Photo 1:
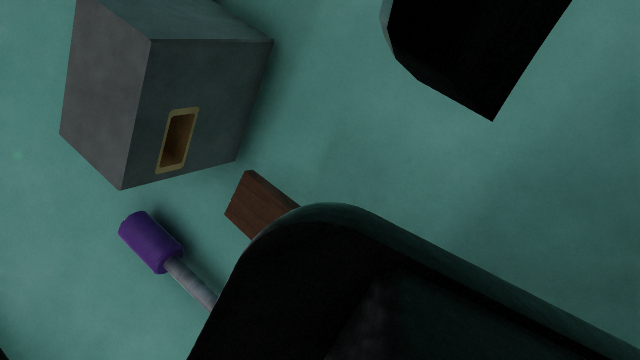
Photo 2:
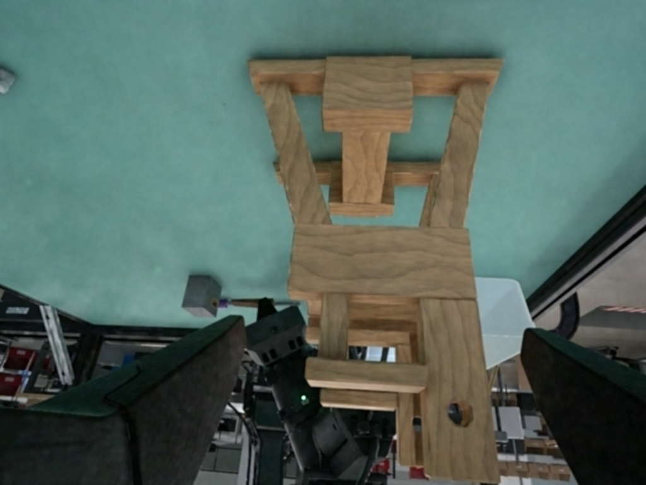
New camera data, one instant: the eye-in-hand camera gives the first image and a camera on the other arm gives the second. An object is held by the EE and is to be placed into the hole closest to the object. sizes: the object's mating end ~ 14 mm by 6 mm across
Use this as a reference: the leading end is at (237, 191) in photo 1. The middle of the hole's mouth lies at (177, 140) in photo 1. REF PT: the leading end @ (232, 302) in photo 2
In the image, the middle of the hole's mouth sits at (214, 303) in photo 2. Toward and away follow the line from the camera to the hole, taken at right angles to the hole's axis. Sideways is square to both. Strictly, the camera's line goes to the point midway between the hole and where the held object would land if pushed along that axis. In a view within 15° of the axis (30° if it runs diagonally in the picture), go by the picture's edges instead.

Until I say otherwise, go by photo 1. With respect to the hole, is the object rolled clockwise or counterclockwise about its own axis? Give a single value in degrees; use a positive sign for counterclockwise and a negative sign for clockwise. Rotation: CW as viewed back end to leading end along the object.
-9
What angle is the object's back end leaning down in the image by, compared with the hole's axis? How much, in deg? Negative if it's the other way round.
0
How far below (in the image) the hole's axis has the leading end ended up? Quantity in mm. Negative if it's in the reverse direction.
+0.3
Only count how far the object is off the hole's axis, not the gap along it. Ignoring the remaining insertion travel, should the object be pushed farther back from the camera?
No.
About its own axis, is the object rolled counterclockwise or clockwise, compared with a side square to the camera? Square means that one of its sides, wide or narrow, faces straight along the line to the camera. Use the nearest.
counterclockwise
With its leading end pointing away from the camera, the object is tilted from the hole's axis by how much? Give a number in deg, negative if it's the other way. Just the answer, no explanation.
-1
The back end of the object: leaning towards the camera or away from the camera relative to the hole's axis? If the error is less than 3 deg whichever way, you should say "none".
none
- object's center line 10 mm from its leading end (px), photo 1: (264, 214)
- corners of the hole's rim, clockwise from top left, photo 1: (171, 116), (195, 112), (182, 162), (158, 168)
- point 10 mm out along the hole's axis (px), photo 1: (201, 160)
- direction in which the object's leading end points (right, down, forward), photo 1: [-0.74, -0.56, 0.38]
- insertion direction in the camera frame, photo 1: [-0.74, -0.55, 0.40]
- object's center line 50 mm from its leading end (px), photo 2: (270, 303)
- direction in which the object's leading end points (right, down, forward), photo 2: [-0.99, -0.01, 0.12]
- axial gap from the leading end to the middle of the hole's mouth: 22.0 mm
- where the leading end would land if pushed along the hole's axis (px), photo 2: (215, 302)
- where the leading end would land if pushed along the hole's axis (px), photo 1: (182, 146)
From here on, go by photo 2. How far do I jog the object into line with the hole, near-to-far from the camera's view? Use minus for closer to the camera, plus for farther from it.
-3.0 mm
